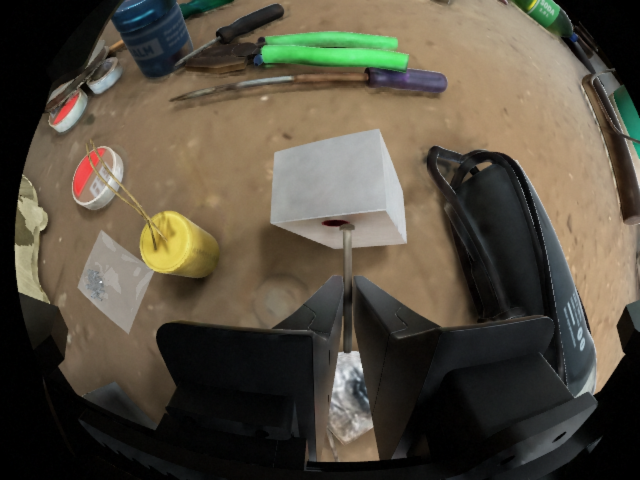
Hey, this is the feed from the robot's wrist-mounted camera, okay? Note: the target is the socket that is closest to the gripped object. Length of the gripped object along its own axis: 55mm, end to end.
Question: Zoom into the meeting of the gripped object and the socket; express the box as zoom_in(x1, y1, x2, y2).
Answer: zoom_in(300, 190, 400, 290)
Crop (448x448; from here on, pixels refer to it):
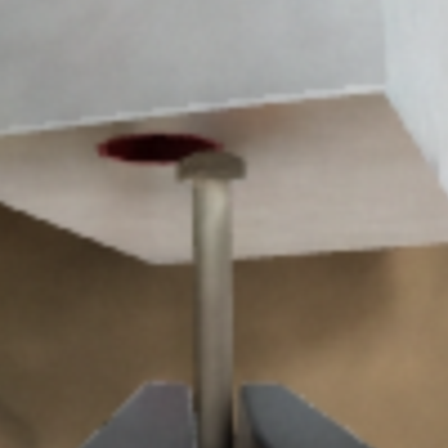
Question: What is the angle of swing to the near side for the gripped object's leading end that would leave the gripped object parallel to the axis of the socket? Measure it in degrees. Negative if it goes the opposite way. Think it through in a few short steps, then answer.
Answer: If it were straight, the gripped object would be seen about 76° from end-on
It's seen about 76° from end-on
Its tail end leans 76 - 76 = 0°
Answer: 0
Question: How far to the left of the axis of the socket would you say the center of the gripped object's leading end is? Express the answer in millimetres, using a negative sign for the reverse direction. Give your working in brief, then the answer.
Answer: Leading end at (210, 154), socket at (160, 149)
Gap along the axis ≈ 1.8 mm
Pushed straight in, it lands at (210, 136)
Its miss has a component of 50.5 px right
Scale that way ≈ 10.07 px/mm
Offset = 50.5 / 10.07 = 5.0 mm
Answer: -5.0
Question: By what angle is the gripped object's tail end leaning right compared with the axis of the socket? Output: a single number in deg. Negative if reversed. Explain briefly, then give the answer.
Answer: Leading end at (210, 154)
20 mm back along its center line: (213, 361)
If it were straight, that would be at (214, 361)
The difference has a component of 0.9 px left
At about 10.61 px/mm, that's 0.9 / 10.61 = 0.1 mm
Its tail end leans asin(0.1 / 20) = 0° that way
Answer: 0
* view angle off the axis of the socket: 76 degrees
